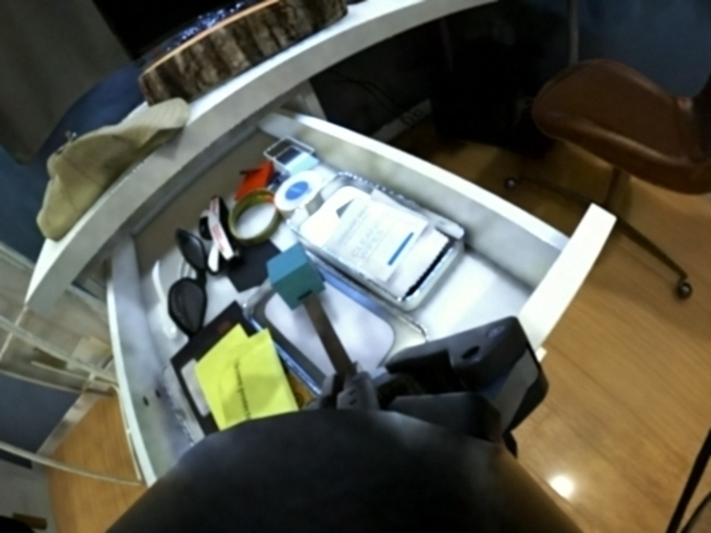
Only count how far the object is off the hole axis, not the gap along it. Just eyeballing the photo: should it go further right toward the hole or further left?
It should go further left.
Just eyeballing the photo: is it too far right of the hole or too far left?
It's too far right.
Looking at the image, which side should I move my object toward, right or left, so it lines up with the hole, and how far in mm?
Left, 2 mm
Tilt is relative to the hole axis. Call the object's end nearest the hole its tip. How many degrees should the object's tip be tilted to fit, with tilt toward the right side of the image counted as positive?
5°
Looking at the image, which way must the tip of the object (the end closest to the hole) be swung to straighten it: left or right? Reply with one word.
right
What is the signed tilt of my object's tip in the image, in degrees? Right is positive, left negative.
-5°
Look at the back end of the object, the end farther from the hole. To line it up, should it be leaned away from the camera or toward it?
Toward it
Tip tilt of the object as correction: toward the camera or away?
As correction, the tip should be tilted 24° away from the camera.
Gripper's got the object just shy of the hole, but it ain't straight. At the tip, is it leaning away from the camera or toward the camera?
Toward
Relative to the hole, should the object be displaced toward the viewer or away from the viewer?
Away from the viewer
